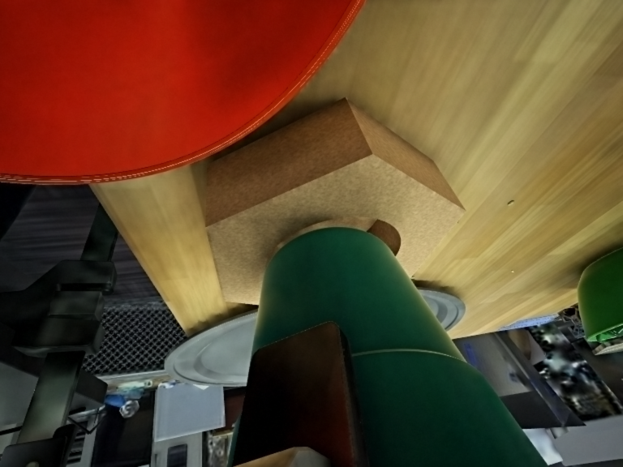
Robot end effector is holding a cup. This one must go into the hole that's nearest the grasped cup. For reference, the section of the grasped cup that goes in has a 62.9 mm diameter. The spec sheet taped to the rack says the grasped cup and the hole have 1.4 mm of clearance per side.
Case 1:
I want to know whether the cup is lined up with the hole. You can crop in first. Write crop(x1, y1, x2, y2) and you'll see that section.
crop(140, 107, 500, 467)
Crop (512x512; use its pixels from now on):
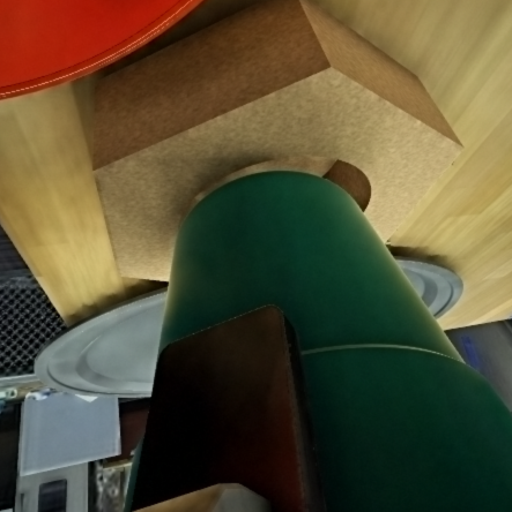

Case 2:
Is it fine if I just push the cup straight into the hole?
No. Swing the cup's back end 19° farther from the camera, pivoting on its leading end. Move the cup 4 mm right and 5 mm farther from the camera. Then guide it straight in.
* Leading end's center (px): (269, 243)
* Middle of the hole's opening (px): (276, 219)
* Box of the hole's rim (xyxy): [178, 156, 370, 263]
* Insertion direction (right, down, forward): [-0.19, -0.80, 0.58]
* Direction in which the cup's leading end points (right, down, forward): [-0.11, -0.58, 0.81]
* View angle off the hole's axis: 61°
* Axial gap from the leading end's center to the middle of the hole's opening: 10 mm
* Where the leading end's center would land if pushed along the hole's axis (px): (262, 215)
